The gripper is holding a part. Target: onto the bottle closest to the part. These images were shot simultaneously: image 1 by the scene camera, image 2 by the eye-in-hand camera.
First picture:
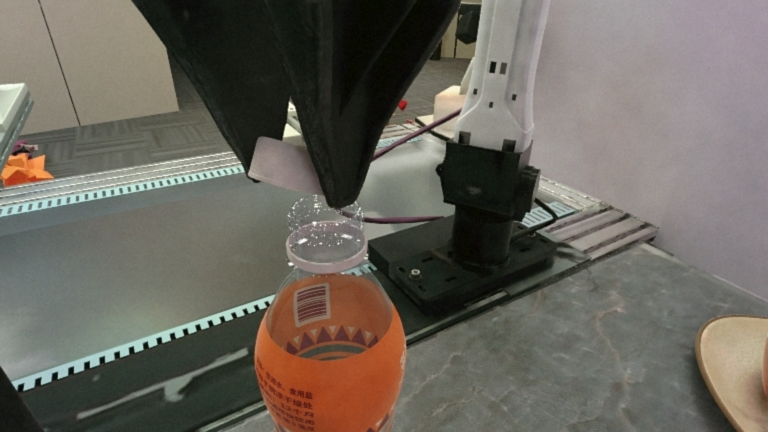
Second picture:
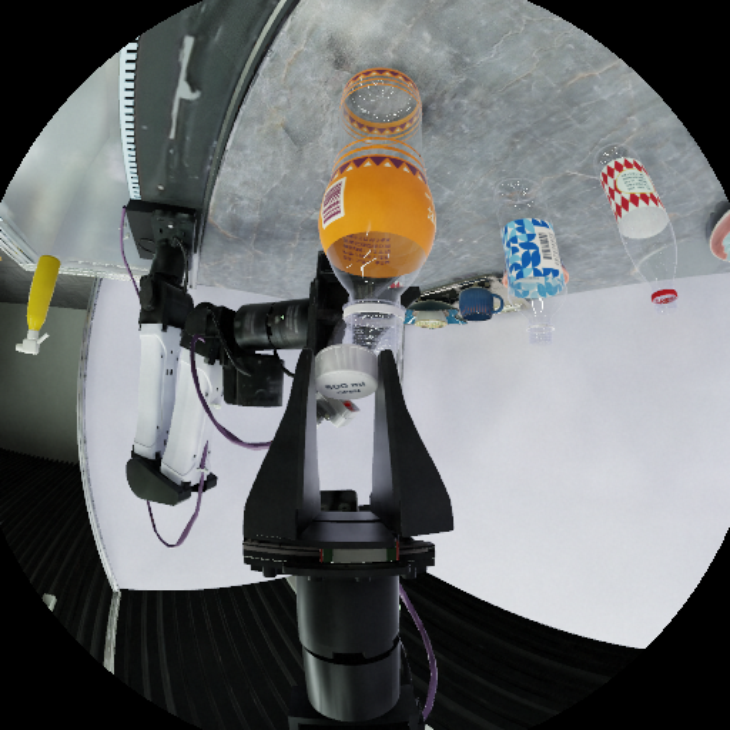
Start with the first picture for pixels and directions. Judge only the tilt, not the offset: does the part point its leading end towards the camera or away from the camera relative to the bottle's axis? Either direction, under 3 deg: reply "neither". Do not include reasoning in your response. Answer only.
towards
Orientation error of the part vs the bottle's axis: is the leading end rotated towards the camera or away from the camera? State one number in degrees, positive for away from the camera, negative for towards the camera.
-20
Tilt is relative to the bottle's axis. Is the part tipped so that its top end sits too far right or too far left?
right
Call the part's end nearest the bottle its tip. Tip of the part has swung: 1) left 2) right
1
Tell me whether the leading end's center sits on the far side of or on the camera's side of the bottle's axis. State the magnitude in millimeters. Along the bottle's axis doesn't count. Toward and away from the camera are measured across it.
far side, 5.7 mm
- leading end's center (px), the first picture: [292, 185]
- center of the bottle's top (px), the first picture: [325, 208]
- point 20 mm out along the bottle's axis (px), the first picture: [323, 155]
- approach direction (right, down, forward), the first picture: [-0.03, 0.88, 0.48]
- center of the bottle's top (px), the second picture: [373, 348]
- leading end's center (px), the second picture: [346, 361]
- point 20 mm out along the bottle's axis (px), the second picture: [371, 390]
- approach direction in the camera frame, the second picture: [0.05, -0.99, 0.09]
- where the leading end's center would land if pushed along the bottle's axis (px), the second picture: [347, 347]
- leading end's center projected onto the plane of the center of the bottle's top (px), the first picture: [293, 203]
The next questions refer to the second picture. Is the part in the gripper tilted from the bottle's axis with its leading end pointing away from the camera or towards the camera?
away
